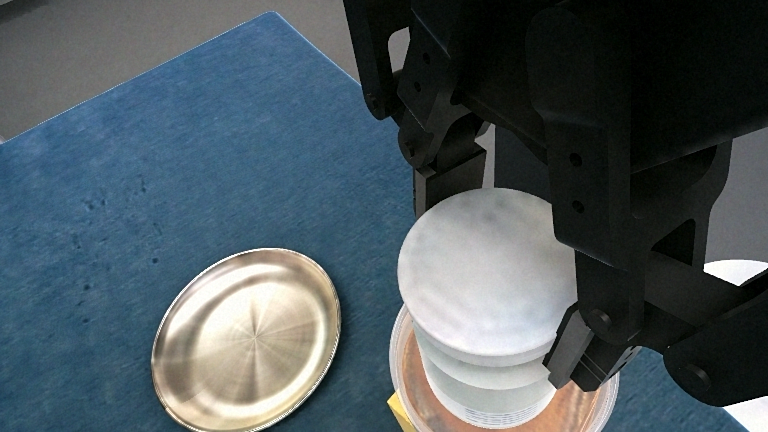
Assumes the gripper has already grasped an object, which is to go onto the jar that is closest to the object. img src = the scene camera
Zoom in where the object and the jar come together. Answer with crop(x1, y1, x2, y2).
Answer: crop(350, 130, 650, 430)
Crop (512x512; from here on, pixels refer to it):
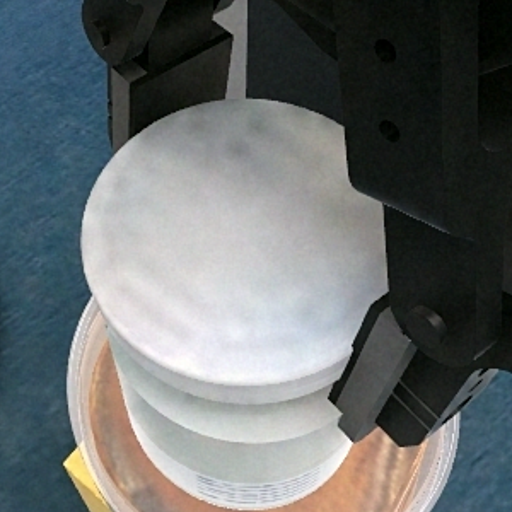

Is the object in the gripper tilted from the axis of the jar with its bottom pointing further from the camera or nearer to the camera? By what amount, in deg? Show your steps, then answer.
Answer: If it were straight, the object would be seen about 29° from end-on
It's seen about 27° from end-on
Its top leans 29 - 27 = 2° nearer to the camera, so its bottom points further from the camera
Answer: further, 2 deg

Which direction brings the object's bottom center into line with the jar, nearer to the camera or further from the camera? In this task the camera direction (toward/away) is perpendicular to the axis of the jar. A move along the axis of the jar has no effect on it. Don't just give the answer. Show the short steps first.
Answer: Bottom at (240, 253), jar at (241, 302)
Gap along the axis ≈ 7.2 mm
Pushed straight on, it lands at (240, 273)
Its miss has a component of 29.3 px further from the camera
Scale that way ≈ 5.12 px/mm
Offset = 29.3 / 5.12 = 5.7 mm
Answer: nearer
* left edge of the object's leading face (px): (92, 250)
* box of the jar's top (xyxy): [104, 188, 388, 441]
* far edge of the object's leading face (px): (241, 129)
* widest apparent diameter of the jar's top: 284 px
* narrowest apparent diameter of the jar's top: 251 px
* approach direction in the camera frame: [0.17, 0.60, 0.79]
